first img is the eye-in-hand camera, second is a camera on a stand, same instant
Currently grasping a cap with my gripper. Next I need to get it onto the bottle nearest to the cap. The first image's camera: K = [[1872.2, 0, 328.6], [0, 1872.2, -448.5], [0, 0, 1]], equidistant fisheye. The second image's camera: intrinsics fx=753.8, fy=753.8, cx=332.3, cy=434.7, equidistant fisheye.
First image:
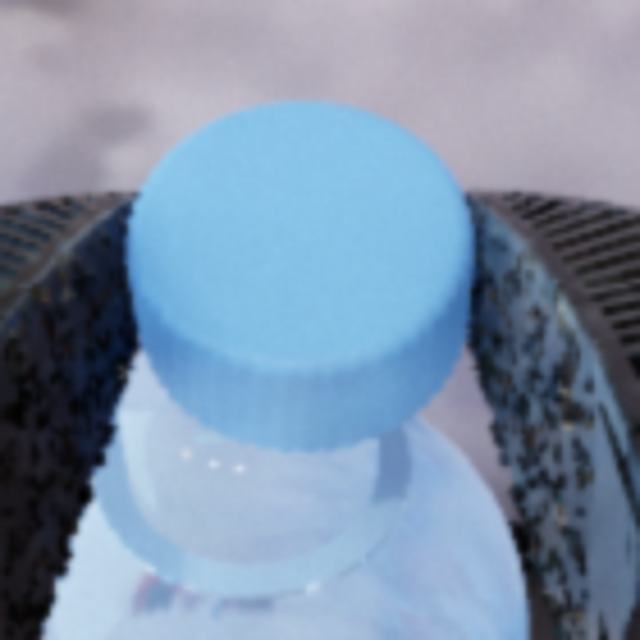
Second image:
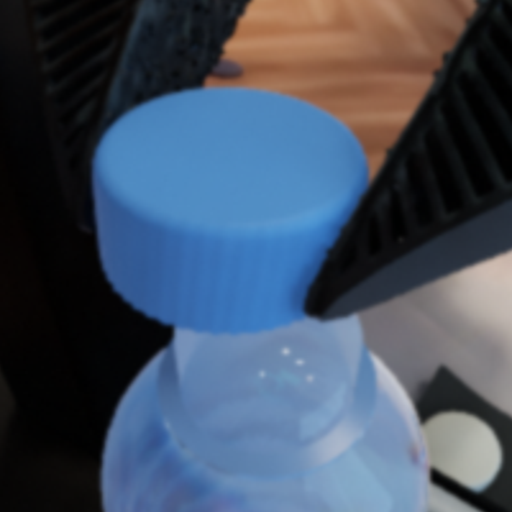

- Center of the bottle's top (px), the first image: (248, 404)
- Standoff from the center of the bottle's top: 14.5 mm
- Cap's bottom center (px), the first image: (303, 311)
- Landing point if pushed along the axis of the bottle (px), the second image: (229, 319)
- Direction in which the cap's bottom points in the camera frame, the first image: [0.02, 0.83, 0.56]
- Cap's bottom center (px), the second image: (226, 244)
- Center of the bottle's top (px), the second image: (268, 333)

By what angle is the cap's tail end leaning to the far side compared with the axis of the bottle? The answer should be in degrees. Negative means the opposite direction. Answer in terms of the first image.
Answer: -6.4

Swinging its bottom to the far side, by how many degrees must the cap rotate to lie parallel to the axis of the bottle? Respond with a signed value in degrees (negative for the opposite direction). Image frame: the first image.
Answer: -6.4
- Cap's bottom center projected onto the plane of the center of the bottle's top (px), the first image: (307, 403)
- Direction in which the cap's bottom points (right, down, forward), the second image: [-0.13, 0.59, 0.80]
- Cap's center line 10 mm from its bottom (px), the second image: (230, 175)
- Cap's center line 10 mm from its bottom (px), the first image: (300, 251)
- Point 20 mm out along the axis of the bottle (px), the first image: (238, 275)

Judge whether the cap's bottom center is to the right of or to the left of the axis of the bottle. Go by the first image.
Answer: Right

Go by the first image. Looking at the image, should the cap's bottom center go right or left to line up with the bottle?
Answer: Left

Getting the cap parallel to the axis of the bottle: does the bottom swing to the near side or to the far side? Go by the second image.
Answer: Far side

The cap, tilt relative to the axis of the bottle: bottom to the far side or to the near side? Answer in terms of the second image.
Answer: Near side
